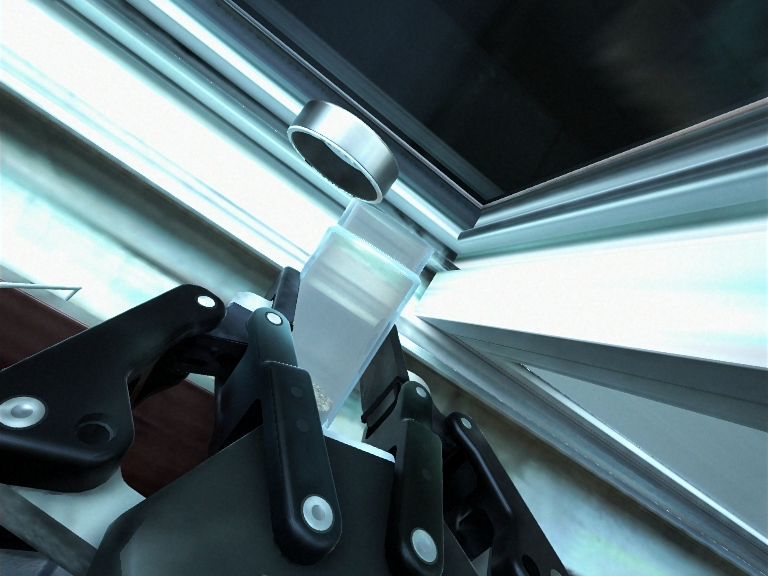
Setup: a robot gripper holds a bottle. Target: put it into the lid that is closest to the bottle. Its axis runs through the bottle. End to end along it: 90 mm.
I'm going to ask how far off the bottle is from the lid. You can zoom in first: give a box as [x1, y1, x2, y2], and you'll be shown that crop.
[250, 0, 650, 400]
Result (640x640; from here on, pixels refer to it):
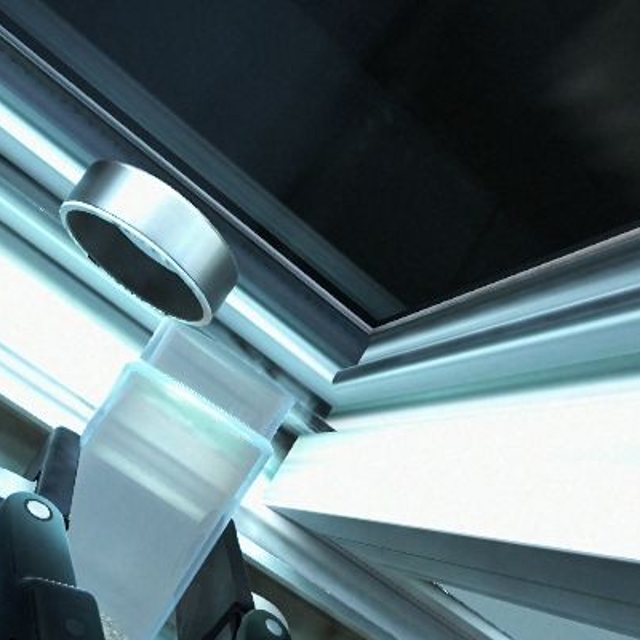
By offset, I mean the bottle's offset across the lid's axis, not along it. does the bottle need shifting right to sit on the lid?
no
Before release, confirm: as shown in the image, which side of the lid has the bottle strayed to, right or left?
Right
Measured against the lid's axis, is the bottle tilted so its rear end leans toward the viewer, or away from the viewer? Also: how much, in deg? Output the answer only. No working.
Away, 8 degrees
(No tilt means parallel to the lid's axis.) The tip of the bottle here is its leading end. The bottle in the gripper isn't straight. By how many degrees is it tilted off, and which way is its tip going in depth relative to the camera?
8°, tip toward the camera
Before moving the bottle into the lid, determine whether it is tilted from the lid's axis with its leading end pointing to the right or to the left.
Left
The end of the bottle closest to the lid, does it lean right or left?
It leans left.
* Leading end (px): (229, 360)
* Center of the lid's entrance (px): (135, 269)
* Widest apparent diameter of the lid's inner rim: 171 px
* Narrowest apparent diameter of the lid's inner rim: 47 px
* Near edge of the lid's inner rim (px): (143, 242)
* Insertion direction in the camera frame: [0.55, -0.83, 0.11]
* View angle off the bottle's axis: 84 degrees
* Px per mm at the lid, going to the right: 4.2
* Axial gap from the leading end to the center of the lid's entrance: 0.53 cm
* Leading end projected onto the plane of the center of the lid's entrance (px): (241, 343)
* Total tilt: 9 degrees
